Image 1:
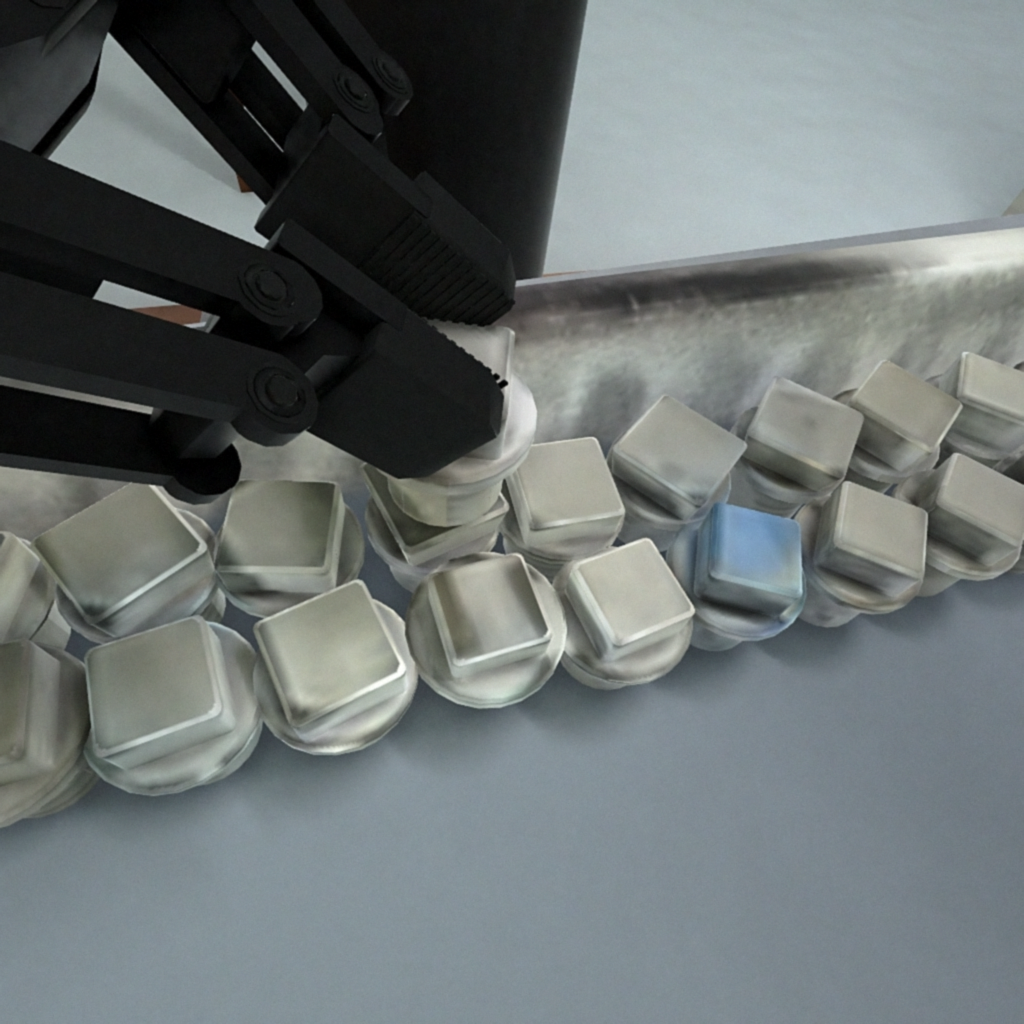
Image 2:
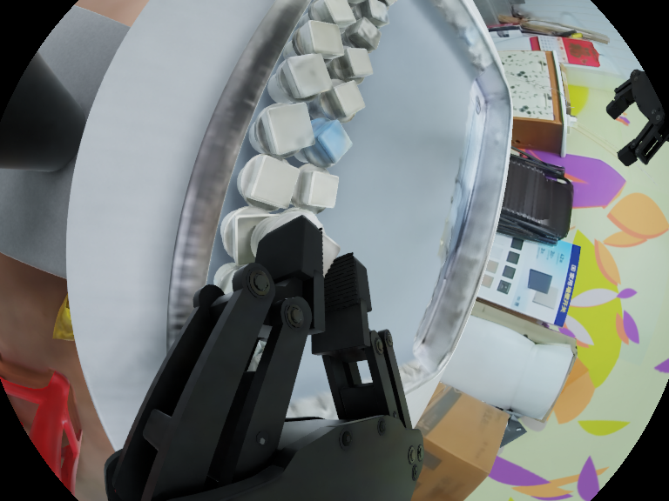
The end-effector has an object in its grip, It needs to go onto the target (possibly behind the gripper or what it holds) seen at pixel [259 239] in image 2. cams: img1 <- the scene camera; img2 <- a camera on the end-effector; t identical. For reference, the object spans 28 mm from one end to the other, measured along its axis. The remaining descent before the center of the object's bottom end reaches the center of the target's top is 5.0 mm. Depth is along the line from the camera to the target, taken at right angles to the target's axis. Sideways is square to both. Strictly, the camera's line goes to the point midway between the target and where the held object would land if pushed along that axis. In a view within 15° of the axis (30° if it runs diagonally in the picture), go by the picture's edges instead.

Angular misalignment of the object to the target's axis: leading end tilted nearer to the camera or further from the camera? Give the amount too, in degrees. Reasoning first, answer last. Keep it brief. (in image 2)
If it were straight, the object would be seen about 30° from end-on
It's seen about 30° from end-on
Its rear end leans 30 - 30 = 0°
Final answer: 0°
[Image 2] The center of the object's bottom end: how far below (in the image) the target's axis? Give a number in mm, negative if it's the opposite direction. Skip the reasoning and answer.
-2.0
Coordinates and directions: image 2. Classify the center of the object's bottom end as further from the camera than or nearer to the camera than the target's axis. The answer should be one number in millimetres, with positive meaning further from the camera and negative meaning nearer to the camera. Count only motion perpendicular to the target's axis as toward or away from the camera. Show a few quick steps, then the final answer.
Image 2: leading end at x=271, y=240, target at x=259, y=239
Image 1: leading end at x=445, y=480, target at x=433, y=485
Let g be the gap along the axis, d the offset away from image 2's camera, and s the offset downward in image 2
s ≈ -2.0 mm
In image 2 it looks 4.4 mm out along the axis: 0.46 g + 0.89 d + 0.02 s = 4.4
In image 1 it looks 0.7 mm out along the axis: 0.56 g - 0.82 d + 0.02 s = 0.7
Solving: g = 4.9 mm, d = 2.5 mm
Final answer: +2.5
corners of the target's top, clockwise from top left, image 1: x=355, y=463, x=458, y=424, x=513, y=507, x=405, y=554
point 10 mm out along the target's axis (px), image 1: x=433, y=451
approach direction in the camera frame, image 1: [-0.10, 0.53, 0.84]
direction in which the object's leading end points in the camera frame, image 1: [-0.10, 0.53, 0.84]
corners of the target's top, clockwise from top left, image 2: x=235, y=215, x=282, y=213, x=281, y=261, x=236, y=267
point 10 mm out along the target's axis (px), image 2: x=270, y=245
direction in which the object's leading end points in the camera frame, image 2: [-0.66, -0.24, 0.71]
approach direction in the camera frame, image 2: [-0.66, -0.24, 0.71]
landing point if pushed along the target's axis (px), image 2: x=266, y=237
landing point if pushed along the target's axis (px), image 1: x=444, y=496
